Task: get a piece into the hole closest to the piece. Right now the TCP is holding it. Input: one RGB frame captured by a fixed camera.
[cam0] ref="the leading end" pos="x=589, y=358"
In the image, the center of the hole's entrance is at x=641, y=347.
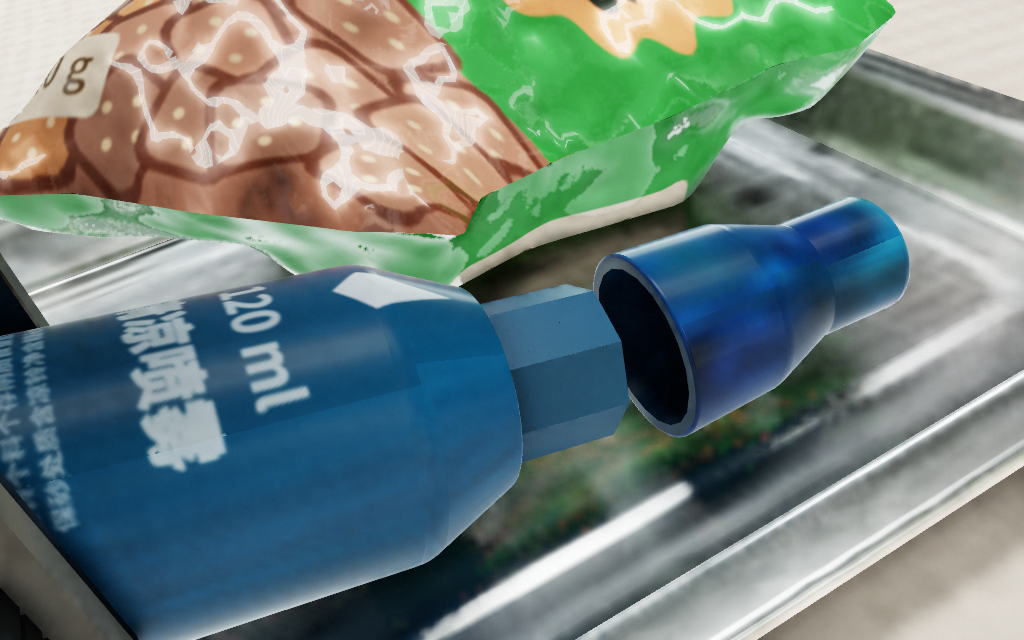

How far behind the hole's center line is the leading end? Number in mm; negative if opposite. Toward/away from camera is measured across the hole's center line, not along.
+2
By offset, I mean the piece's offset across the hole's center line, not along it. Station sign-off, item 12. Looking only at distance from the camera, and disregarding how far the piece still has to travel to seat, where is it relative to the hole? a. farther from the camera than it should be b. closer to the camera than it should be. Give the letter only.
a
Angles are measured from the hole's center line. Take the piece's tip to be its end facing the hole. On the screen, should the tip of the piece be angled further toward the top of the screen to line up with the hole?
Yes
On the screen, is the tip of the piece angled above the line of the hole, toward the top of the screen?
No
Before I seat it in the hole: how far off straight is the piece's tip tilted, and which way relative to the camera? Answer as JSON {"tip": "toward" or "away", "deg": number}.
{"tip": "away", "deg": 5.2}
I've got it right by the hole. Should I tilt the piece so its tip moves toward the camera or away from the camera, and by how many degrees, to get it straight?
Tip toward the camera, 5.2°
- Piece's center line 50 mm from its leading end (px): x=253, y=448
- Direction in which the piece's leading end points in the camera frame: [0.91, -0.22, 0.35]
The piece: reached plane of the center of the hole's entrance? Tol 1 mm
No
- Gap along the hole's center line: 7 mm
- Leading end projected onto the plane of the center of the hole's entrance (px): x=632, y=340
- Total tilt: 8.8°
